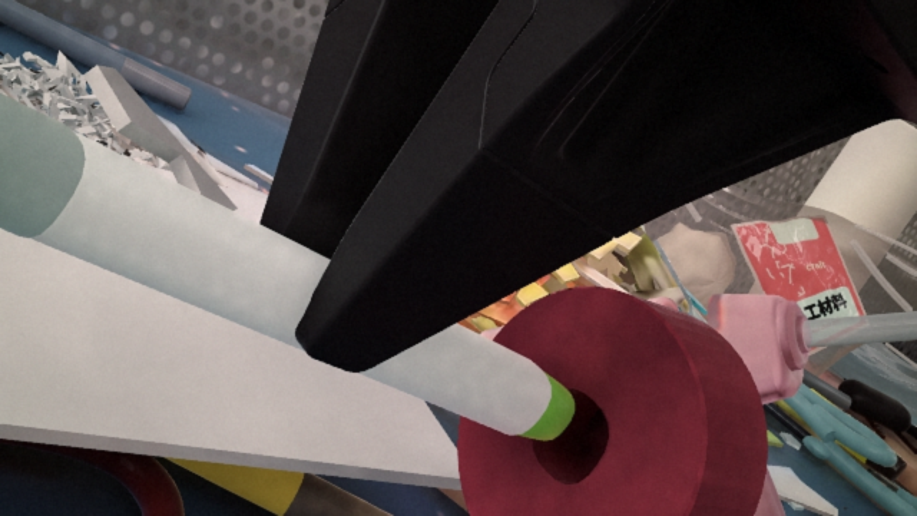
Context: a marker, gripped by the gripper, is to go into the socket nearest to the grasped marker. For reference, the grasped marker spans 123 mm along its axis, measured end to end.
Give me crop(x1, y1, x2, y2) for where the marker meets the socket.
crop(380, 146, 750, 516)
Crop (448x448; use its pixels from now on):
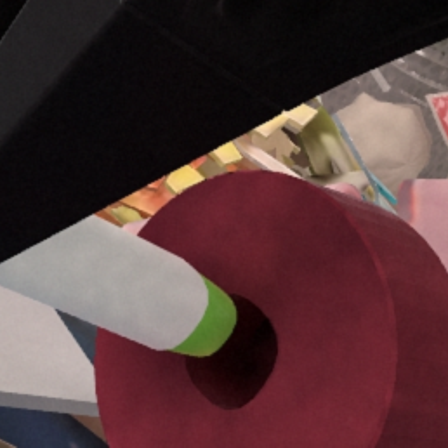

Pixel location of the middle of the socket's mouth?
(230, 351)

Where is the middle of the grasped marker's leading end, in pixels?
(208, 322)

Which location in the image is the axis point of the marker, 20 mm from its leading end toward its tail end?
(122, 283)

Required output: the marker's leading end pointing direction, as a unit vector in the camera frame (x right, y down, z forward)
[0.59, 0.34, 0.74]

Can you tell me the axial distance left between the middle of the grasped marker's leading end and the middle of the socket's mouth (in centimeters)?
0.30

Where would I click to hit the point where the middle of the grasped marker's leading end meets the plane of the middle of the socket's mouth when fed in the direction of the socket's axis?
(221, 324)

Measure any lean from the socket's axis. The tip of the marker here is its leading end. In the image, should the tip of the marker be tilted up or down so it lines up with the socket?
up

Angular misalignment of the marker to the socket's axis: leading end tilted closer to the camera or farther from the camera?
farther

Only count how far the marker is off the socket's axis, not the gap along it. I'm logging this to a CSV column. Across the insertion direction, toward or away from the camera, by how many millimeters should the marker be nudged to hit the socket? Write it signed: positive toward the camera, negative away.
2.1
